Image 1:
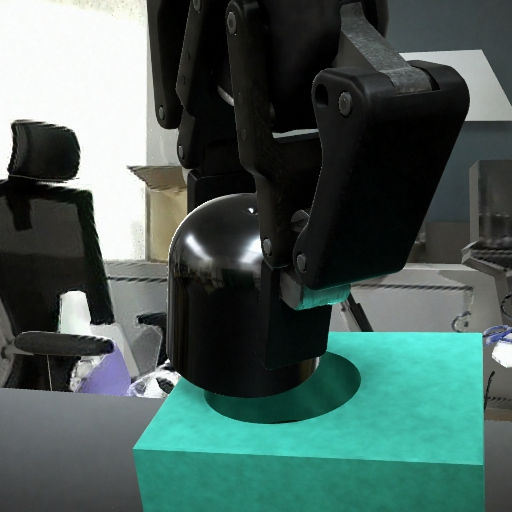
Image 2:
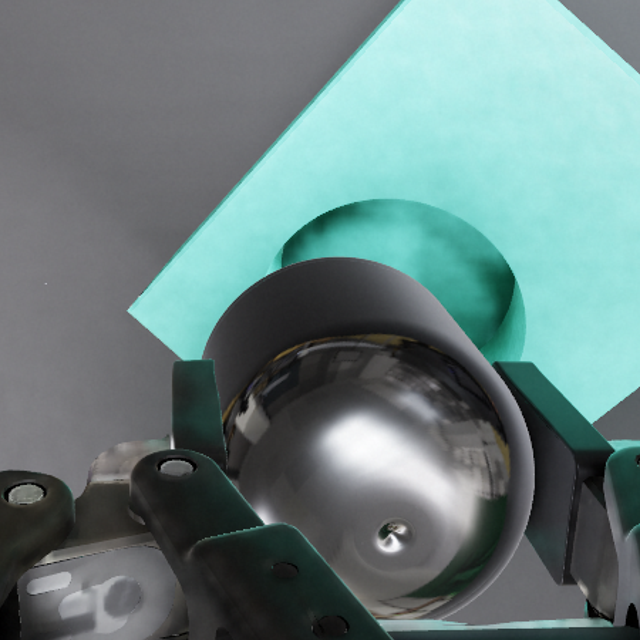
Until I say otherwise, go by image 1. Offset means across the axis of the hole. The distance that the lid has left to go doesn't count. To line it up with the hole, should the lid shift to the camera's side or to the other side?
the camera's side

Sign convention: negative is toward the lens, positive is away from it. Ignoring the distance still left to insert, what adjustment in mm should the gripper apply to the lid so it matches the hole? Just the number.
-5

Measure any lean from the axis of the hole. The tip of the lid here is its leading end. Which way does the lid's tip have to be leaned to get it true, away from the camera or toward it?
Toward

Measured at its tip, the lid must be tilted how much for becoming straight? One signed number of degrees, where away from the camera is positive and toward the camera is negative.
-13.3°

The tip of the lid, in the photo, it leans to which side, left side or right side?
left

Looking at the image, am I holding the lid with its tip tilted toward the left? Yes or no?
Yes

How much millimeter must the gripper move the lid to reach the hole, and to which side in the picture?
11 mm to the right

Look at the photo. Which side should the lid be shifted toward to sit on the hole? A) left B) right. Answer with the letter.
B
